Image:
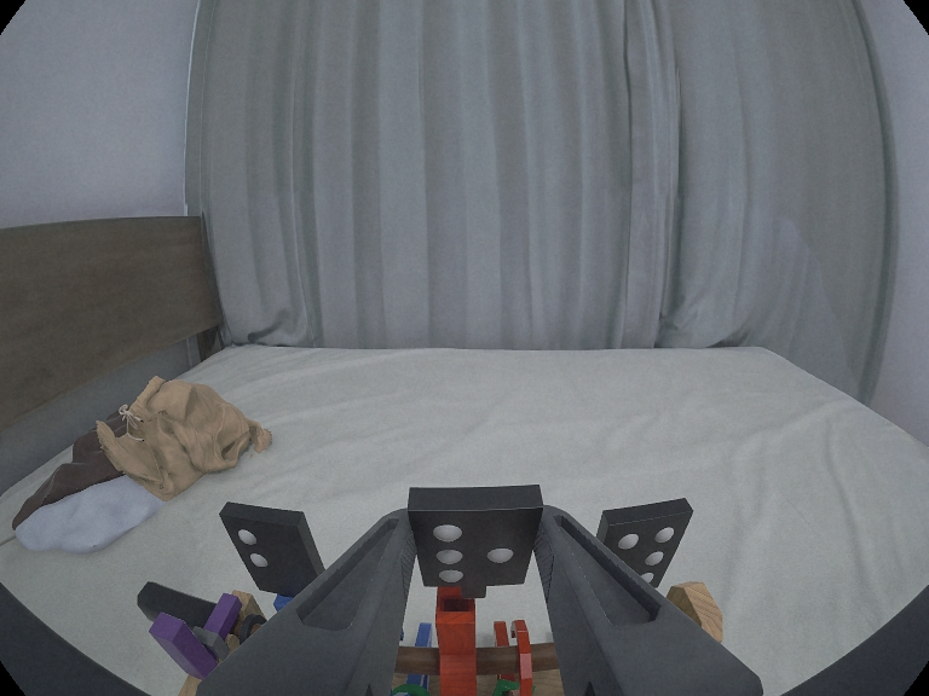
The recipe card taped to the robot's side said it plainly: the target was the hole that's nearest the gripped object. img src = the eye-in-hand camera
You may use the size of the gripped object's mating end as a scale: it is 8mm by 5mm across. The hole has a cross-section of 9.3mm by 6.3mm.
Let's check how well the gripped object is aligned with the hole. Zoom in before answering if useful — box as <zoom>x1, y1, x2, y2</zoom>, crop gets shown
<zoom>390, 540, 530, 680</zoom>
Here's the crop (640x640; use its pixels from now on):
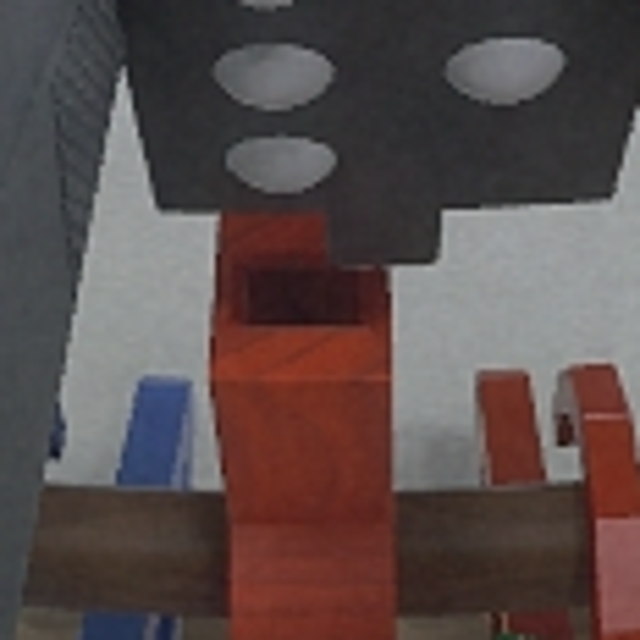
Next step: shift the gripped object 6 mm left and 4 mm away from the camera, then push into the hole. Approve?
Not yet. Swing the gripped object's top 15° away from the camera, pivoting on its leading end. Then make that move, and push it straight in.
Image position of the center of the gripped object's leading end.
(381,249)
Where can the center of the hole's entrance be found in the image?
(301,290)
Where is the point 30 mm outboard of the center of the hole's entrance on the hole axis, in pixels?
(286,44)
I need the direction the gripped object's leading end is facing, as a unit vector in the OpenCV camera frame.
[0.01, 0.86, 0.51]
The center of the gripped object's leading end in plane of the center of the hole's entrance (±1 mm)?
no
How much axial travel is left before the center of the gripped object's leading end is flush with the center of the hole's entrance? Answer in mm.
11 mm
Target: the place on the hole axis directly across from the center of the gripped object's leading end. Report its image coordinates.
(296,210)
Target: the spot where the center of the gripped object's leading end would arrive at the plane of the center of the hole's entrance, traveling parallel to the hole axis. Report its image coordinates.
(382,328)
